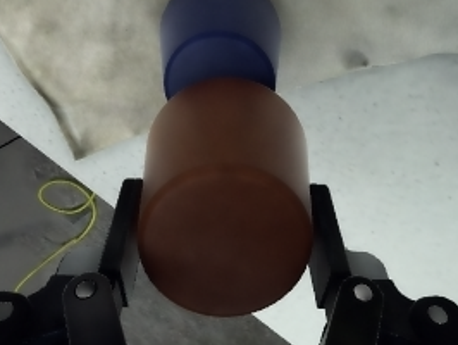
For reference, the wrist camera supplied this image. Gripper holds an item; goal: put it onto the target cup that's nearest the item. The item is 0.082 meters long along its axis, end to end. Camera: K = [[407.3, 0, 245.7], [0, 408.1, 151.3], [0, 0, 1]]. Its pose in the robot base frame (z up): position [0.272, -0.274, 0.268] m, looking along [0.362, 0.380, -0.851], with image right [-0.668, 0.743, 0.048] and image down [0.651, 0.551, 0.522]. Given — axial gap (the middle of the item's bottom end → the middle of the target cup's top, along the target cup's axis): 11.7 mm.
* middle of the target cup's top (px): [220, 88]
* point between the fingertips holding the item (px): [227, 190]
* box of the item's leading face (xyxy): [147, 76, 306, 226]
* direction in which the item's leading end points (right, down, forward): [-0.04, -0.33, 0.94]
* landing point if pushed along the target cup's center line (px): [227, 144]
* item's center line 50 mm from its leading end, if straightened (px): [228, 225]
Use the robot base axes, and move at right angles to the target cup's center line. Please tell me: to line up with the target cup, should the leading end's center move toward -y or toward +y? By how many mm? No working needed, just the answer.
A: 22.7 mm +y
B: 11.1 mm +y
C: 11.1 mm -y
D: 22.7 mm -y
D
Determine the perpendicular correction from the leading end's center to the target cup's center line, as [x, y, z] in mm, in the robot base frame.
[-21.3, -22.7, 0.0]
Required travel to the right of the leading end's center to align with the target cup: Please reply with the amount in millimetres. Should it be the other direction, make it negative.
-3.5
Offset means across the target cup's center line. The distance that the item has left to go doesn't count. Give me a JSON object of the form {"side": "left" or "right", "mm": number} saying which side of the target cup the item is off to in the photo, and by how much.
{"side": "right", "mm": 3.5}
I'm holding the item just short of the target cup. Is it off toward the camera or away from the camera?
It's off away from the camera.
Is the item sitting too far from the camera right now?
Yes
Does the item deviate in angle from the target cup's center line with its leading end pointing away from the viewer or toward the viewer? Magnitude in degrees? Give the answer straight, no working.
away, 12°
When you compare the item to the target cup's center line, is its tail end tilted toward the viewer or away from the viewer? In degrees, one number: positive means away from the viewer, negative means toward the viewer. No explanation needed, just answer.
-12
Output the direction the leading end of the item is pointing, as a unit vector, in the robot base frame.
[0.15, 0.15, -0.98]
